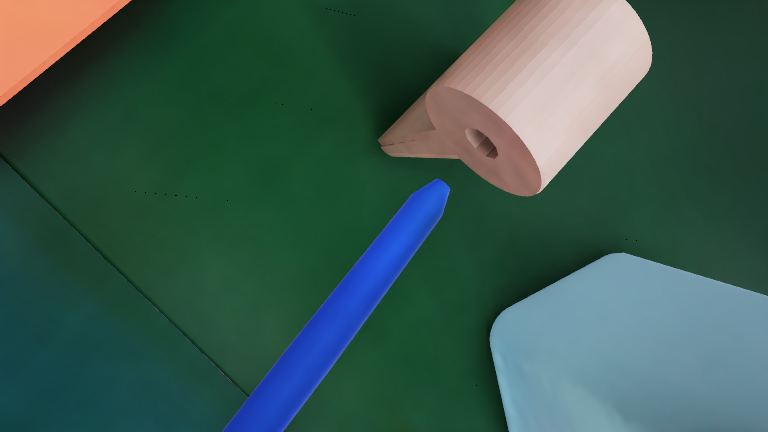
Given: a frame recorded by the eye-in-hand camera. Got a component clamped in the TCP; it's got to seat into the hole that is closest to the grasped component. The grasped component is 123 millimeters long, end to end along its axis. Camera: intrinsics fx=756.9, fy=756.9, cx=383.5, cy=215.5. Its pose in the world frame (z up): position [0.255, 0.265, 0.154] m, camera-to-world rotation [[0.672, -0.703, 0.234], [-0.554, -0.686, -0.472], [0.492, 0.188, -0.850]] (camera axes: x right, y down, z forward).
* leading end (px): (442, 184)
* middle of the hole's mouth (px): (481, 143)
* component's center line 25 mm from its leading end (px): (356, 296)
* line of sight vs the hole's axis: 67.5°
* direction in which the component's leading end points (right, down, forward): [0.60, -0.76, 0.26]
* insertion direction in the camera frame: [0.67, -0.70, 0.23]
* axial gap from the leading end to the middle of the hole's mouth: 10.0 mm
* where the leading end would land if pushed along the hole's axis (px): (479, 146)

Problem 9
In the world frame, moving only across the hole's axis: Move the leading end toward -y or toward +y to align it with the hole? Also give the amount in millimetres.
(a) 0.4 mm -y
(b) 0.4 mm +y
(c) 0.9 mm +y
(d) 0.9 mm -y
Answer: c

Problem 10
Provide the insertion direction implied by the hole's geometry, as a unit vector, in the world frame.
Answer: [1.00, 0.00, 0.00]

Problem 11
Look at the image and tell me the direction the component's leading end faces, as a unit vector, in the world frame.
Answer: [1.00, 0.07, -0.07]

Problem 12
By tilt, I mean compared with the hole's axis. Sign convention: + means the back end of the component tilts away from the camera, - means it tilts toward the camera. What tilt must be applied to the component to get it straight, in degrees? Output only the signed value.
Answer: +1.6

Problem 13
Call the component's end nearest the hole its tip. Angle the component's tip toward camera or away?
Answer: toward

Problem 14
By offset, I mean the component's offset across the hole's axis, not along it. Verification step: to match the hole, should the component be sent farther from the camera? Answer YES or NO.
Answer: NO

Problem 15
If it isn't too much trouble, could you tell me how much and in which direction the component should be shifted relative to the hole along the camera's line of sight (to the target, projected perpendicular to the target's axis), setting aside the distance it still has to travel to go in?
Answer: 1.7 mm toward the camera

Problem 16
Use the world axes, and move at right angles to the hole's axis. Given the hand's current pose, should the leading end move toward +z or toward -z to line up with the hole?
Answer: +z

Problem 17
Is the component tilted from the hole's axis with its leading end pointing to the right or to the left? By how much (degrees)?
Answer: 5.4° left

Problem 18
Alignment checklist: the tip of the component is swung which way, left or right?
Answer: left
